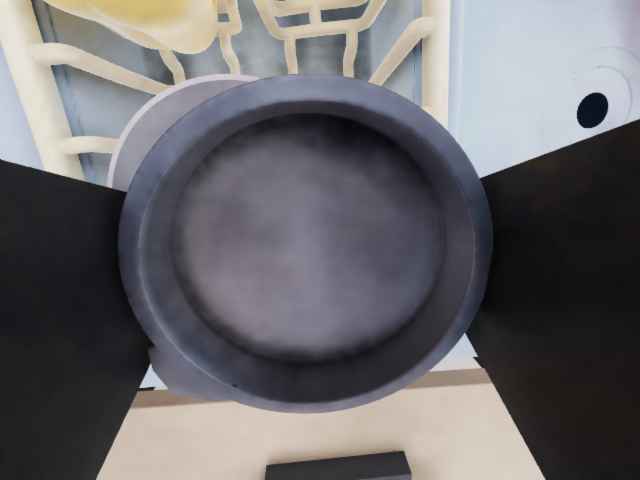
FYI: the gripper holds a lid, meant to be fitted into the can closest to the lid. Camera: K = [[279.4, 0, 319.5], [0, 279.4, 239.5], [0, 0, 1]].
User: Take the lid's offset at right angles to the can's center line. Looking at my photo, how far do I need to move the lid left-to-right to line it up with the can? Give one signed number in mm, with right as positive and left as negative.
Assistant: -17 mm

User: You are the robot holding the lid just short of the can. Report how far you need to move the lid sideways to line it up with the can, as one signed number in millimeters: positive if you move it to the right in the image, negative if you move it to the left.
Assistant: -17 mm

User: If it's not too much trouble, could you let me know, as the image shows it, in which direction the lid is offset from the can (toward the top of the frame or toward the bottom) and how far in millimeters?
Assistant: Toward the bottom of the frame, 8 mm

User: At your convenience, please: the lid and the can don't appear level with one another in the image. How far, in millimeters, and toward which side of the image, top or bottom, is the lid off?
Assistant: Toward the bottom, 8 mm

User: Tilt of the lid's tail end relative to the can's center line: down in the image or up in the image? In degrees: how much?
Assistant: 5° down

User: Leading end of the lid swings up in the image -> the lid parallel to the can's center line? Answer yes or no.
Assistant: no

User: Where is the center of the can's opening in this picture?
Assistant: [239, 215]

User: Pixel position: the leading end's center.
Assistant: [310, 257]

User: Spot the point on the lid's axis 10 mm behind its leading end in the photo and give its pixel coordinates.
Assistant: [311, 279]

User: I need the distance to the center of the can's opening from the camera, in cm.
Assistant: 7.2 cm

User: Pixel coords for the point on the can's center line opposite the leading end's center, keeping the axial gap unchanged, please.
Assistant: [228, 224]

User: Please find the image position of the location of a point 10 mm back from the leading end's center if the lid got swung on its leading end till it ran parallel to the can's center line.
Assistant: [311, 274]

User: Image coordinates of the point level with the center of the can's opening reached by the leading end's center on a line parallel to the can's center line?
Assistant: [310, 243]

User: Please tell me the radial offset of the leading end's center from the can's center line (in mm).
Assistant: 19
